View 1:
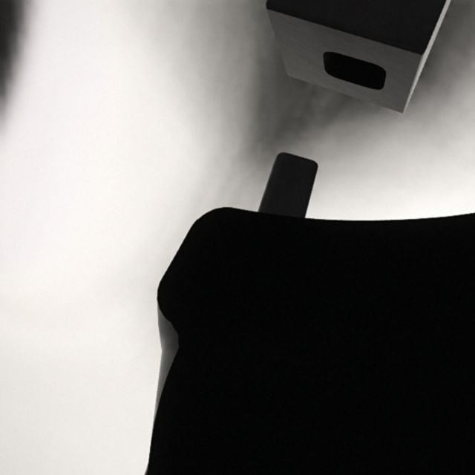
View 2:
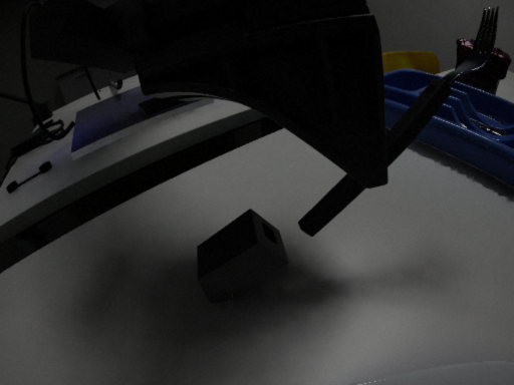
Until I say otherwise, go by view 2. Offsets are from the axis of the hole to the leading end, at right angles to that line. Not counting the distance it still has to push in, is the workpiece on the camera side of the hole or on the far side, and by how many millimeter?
On the far side, 3 mm.
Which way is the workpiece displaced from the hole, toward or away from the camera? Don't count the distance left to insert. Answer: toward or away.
away
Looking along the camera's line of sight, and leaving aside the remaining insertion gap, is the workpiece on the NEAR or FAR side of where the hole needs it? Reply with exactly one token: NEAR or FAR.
FAR
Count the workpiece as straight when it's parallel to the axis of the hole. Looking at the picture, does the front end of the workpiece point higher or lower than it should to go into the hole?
lower
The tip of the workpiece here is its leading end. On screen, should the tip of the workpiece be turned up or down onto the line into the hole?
up
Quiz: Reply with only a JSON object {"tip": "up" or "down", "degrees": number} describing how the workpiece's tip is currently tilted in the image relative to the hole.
{"tip": "down", "degrees": 10}
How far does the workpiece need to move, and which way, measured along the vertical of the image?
9 mm toward the top
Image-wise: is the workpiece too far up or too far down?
Too far down
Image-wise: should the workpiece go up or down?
Up
